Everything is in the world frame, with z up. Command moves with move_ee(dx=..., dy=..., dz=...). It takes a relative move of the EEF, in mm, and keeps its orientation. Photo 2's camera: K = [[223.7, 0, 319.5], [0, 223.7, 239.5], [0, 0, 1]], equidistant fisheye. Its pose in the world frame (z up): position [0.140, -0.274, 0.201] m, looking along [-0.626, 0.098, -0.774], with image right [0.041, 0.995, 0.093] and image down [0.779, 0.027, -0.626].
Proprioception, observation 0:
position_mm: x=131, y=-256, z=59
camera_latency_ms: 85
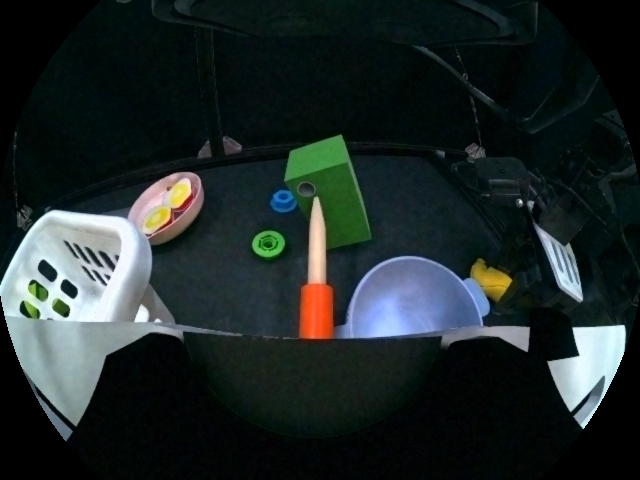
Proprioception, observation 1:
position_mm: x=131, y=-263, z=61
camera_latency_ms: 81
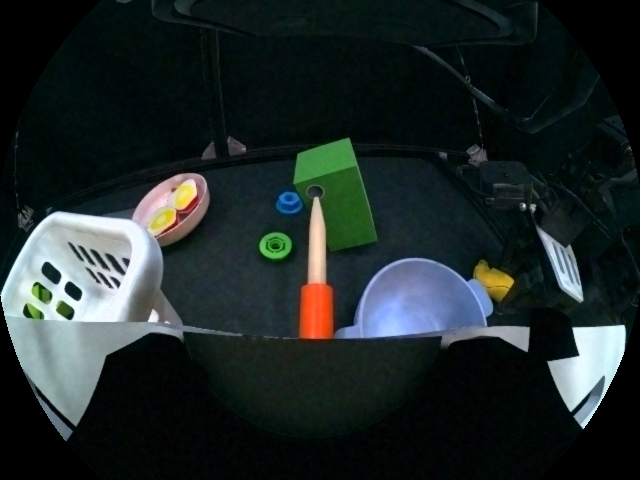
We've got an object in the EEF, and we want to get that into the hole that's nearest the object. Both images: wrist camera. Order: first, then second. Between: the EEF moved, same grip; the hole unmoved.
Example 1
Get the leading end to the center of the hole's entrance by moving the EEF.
move_ee(dx=-7, dy=-2, dz=4)

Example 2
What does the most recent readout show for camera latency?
81 ms
